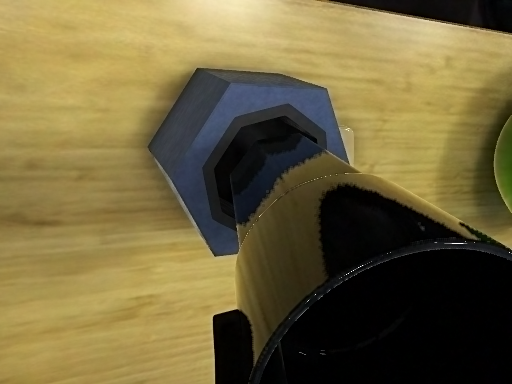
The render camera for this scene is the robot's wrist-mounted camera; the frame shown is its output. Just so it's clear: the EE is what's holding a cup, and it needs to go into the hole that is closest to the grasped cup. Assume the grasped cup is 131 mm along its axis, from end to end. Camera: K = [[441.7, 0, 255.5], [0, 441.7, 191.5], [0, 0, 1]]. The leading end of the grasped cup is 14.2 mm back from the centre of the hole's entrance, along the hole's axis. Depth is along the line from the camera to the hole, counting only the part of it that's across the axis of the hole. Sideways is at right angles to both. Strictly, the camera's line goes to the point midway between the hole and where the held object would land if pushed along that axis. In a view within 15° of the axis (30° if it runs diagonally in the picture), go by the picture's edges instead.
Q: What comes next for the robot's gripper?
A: Swing the cup's rear end 8° up in the image and 12° away from the camera, pivoting on its leading end. Then guide it straight in.
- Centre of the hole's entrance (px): x=270, y=174
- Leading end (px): x=282, y=185
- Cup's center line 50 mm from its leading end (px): x=311, y=230
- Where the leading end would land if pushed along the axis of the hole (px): x=270, y=175
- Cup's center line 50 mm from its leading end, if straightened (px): x=340, y=229
